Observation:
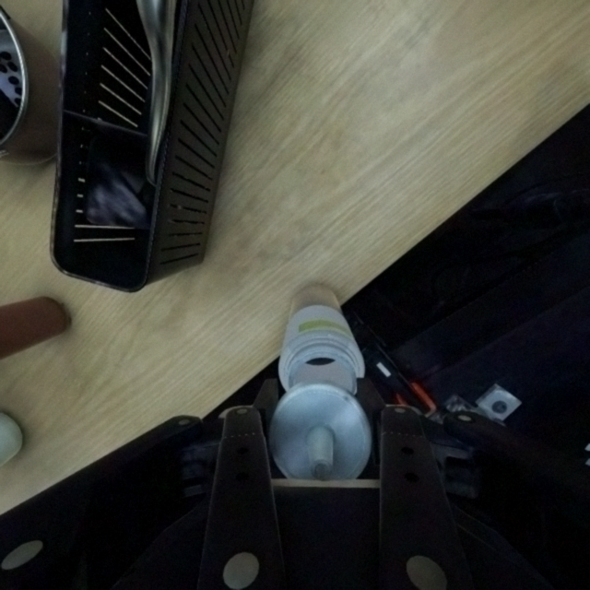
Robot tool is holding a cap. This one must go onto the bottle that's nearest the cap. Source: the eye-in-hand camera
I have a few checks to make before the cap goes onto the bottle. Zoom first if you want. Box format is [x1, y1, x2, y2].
[160, 280, 470, 590]
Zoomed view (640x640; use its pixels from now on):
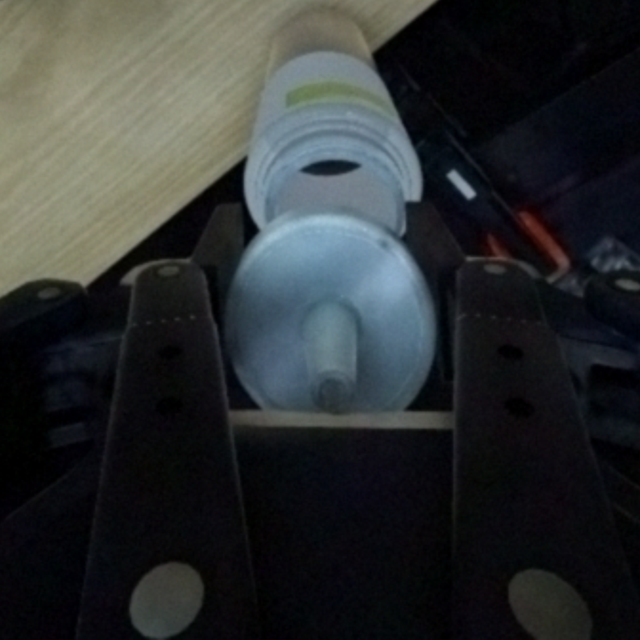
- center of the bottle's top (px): (335, 215)
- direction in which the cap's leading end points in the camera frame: [0.07, 0.12, 0.99]
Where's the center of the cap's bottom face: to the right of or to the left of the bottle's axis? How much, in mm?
3.2 mm left
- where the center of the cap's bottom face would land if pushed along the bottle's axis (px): (323, 232)
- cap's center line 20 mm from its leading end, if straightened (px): (333, 388)
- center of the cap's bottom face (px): (328, 304)
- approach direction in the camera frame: [0.04, -0.23, 0.97]
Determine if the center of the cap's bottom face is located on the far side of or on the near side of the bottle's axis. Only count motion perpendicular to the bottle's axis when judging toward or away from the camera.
far side
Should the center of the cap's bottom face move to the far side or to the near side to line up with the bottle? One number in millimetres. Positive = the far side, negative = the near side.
-4.3
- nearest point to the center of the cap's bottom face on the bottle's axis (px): (342, 285)
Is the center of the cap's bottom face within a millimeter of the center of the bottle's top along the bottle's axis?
no
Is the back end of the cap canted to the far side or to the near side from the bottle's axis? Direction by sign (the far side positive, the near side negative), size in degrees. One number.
-20
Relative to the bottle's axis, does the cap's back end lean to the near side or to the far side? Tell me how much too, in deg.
20° to the near side
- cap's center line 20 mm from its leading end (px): (330, 349)
